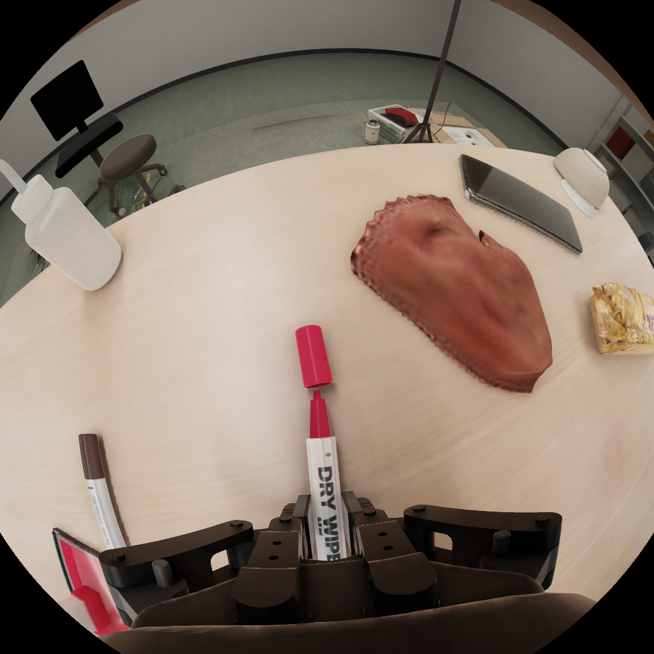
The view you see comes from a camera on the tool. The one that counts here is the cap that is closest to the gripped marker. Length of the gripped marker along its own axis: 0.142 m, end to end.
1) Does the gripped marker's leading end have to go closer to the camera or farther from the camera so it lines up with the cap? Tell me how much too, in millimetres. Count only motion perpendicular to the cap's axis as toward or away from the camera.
Hard to tell from this view: probably between 13.0 mm closer and 7.0 mm farther. A closer look or another angle would help.

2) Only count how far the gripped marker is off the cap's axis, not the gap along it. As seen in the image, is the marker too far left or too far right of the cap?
Too far left

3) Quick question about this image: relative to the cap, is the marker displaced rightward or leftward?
It's displaced leftward.

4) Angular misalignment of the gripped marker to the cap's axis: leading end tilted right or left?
right

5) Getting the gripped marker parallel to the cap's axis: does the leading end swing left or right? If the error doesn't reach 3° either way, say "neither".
left
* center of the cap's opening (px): (319, 385)
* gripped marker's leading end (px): (316, 390)
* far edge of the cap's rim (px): (319, 386)
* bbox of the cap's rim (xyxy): [306, 382, 331, 388]
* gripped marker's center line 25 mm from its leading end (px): (320, 436)
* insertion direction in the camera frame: [-0.21, -0.92, 0.32]
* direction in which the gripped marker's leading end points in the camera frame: [-0.09, -0.93, 0.37]
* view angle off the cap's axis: 83.3°
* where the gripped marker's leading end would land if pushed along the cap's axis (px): (315, 385)
